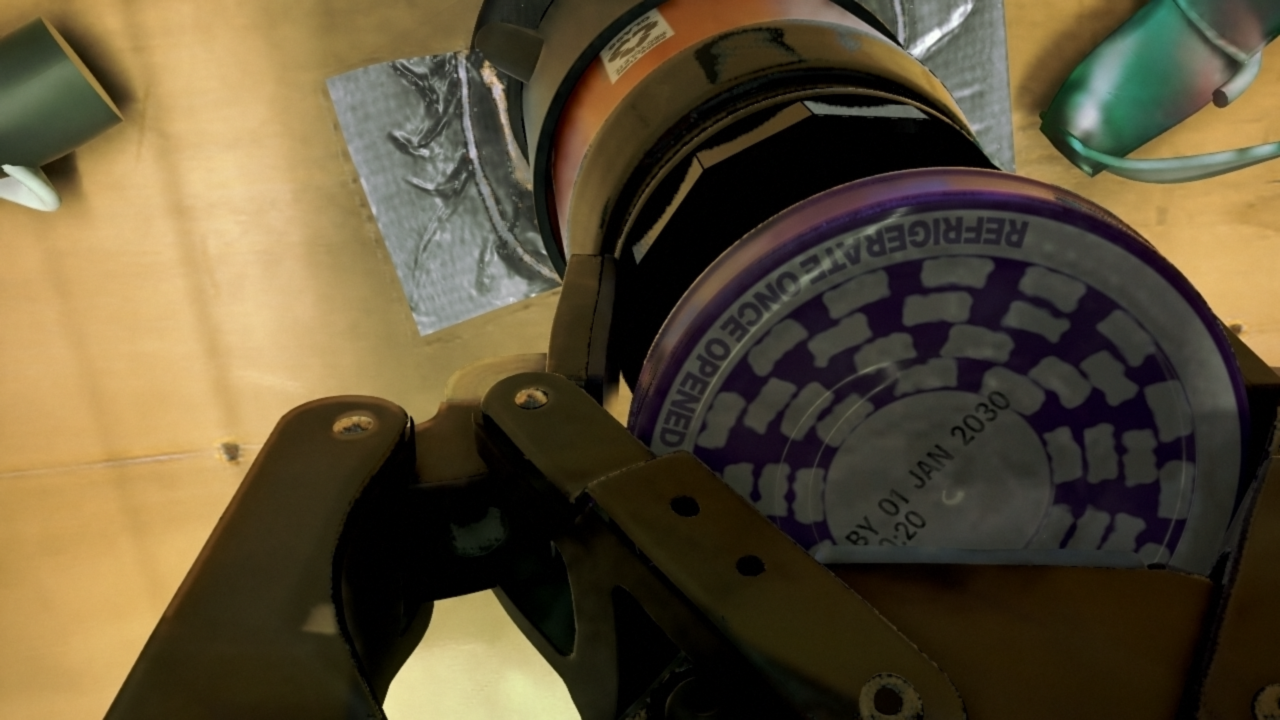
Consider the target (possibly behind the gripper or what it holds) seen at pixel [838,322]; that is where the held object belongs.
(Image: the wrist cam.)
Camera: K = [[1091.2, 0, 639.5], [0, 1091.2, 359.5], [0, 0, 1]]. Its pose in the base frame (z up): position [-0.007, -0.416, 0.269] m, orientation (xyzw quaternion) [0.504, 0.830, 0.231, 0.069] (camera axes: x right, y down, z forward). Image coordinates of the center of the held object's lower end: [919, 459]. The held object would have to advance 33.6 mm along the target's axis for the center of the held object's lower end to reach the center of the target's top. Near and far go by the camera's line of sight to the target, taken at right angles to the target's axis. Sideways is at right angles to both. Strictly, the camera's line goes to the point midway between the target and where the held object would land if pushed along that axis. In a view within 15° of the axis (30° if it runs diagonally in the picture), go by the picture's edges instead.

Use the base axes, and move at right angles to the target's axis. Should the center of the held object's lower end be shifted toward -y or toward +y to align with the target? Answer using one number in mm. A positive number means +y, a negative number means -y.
-1

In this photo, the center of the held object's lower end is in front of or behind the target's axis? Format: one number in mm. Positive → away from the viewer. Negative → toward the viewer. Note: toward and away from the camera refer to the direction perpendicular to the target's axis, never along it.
1

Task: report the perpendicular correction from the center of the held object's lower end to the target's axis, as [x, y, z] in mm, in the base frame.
[-1.4, -0.7, 0.0]

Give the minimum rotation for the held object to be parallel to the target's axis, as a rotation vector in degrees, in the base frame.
[-9, 2, 0]

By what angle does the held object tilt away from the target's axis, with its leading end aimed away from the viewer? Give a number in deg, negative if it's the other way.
9

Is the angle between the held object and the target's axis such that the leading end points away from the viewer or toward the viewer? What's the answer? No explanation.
Away

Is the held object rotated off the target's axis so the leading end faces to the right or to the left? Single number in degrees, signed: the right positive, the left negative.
3

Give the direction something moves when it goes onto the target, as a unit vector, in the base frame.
[0.00, 0.00, -1.00]
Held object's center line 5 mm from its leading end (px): [929, 480]
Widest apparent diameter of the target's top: 428 px
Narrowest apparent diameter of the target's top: 365 px
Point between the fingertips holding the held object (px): [848, 297]
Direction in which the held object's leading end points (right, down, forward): [0.01, -0.36, 0.93]
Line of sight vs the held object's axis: 29°
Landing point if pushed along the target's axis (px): [836, 332]
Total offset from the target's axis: 2 mm
